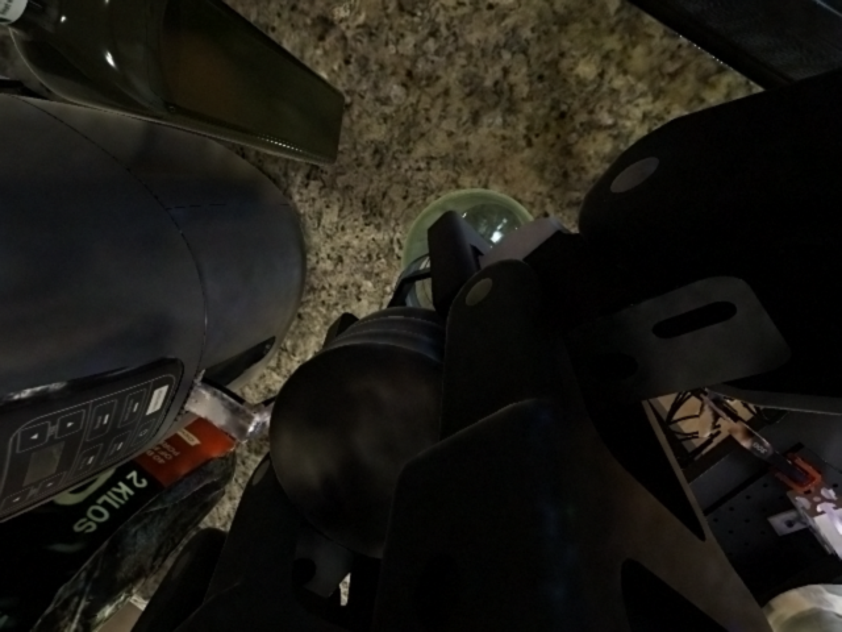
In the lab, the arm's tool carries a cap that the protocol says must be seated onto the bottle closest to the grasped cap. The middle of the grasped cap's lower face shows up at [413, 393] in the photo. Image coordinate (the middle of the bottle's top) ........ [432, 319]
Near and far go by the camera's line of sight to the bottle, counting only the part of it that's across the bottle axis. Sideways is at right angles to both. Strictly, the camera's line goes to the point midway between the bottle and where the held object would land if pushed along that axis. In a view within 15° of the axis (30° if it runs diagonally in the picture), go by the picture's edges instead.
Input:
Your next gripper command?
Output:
Shift the cap 4.1 mm to the left. Then slide it straight on.
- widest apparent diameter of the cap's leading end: 183 px
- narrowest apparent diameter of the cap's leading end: 161 px
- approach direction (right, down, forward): [0.21, -0.25, 0.95]
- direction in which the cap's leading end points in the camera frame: [0.20, -0.27, 0.94]
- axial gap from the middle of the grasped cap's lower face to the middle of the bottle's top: 32.5 mm
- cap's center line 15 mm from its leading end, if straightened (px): [386, 446]
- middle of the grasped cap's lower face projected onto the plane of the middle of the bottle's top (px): [443, 334]
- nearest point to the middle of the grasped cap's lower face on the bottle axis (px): [396, 372]
